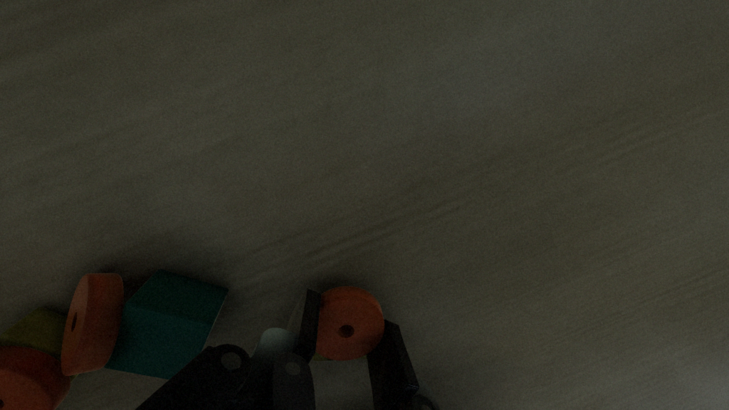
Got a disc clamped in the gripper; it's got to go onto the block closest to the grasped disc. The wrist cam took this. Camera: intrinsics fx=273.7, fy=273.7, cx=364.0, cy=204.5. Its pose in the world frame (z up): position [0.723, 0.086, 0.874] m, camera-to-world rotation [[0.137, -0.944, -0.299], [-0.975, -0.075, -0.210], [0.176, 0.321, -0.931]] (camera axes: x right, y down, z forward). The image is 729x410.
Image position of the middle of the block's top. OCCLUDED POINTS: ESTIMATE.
(345, 338)
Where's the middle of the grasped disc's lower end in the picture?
(345, 316)
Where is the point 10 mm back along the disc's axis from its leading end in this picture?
(345, 331)
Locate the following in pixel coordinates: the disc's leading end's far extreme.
(349, 344)
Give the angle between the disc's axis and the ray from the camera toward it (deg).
41°
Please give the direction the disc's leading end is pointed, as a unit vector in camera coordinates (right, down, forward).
[-0.10, -0.33, 0.94]
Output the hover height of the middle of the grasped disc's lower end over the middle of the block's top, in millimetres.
1.4 mm
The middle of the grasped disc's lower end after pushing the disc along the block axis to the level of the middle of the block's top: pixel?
(344, 314)
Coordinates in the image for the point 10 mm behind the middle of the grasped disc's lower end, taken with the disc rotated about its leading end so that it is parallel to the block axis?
(347, 331)
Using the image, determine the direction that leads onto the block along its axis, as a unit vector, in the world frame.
[0.00, 0.00, -1.00]
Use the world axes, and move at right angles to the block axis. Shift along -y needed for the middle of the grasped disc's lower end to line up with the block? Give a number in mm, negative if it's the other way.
2.2
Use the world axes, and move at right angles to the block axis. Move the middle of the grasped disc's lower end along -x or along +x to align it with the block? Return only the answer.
-x
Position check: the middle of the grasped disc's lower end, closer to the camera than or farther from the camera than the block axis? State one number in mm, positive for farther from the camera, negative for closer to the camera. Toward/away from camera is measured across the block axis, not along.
-15.6
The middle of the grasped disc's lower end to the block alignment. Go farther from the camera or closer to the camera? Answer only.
farther
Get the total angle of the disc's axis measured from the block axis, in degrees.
4°
